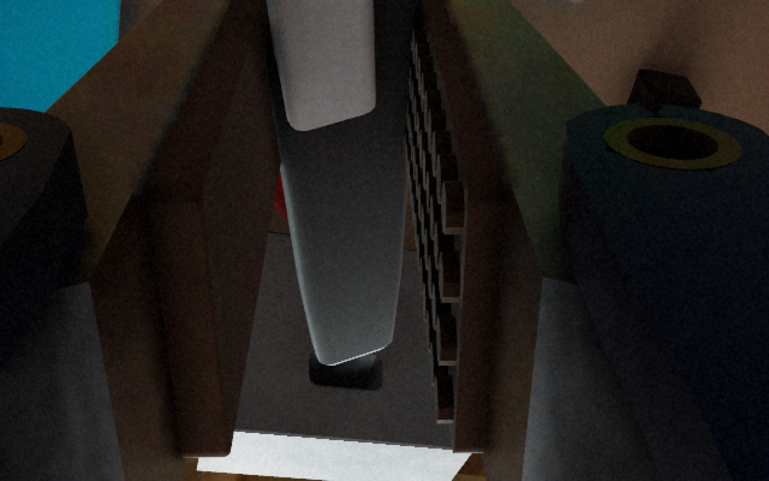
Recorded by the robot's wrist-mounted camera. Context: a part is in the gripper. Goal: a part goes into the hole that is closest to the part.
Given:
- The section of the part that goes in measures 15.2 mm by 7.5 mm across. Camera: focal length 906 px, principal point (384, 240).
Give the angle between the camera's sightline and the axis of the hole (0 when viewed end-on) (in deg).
31

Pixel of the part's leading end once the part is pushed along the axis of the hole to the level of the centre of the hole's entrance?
(323, 413)

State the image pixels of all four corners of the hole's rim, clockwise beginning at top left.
(309, 347), (382, 355), (383, 391), (308, 384)

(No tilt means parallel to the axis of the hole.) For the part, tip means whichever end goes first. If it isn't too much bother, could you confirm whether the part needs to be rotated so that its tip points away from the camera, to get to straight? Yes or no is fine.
No

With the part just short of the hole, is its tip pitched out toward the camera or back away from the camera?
Back away from the camera

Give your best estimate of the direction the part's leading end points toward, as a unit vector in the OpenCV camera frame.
[-0.02, 0.40, 0.92]

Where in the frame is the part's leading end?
(352, 343)

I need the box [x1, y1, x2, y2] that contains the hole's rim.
[308, 347, 383, 391]

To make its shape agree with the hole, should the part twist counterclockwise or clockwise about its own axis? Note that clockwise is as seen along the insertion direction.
Clockwise

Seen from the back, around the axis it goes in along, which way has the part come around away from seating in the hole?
Counterclockwise

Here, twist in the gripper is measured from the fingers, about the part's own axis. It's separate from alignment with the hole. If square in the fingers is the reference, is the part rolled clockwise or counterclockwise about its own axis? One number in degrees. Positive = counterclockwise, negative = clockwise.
+18

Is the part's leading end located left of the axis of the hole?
Yes

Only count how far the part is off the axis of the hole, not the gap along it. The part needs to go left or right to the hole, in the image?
Right

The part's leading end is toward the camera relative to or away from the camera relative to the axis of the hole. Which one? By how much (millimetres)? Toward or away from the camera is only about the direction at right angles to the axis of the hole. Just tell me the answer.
12.3 mm toward

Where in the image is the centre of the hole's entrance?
(346, 369)

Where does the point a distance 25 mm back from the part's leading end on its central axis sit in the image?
(350, 299)
